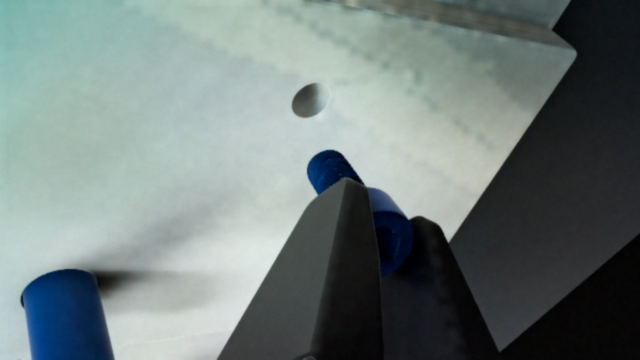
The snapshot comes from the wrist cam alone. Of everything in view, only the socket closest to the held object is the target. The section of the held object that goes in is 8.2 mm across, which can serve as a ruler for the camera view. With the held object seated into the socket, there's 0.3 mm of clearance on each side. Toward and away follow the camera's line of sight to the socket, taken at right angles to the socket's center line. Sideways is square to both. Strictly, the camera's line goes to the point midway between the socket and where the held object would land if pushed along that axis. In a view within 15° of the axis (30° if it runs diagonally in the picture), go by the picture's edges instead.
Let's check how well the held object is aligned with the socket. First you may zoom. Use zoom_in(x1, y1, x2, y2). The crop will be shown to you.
zoom_in(180, 10, 380, 210)
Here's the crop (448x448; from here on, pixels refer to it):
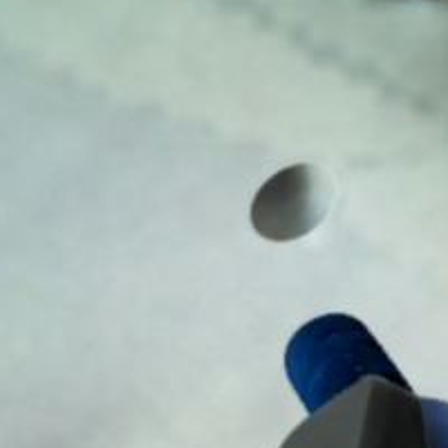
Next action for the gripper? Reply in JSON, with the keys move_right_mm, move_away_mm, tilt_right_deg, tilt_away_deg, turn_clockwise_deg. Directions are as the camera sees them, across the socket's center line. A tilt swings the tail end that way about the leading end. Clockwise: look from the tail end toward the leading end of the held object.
{"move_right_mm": 5.1, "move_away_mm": 2.9, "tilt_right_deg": -1, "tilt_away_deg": 20, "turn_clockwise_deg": 0}
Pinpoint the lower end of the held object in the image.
(326, 353)
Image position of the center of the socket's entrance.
(294, 203)
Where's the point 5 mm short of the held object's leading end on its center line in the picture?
(343, 378)
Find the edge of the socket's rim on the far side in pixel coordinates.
(312, 231)
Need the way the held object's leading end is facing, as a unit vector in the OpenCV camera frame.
[-0.27, -0.44, 0.86]
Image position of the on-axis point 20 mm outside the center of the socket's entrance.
(385, 334)
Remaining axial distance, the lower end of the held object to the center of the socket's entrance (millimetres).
20.4 mm
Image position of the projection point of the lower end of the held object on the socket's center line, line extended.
(387, 337)
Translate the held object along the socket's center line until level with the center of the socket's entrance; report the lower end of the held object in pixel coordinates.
(238, 215)
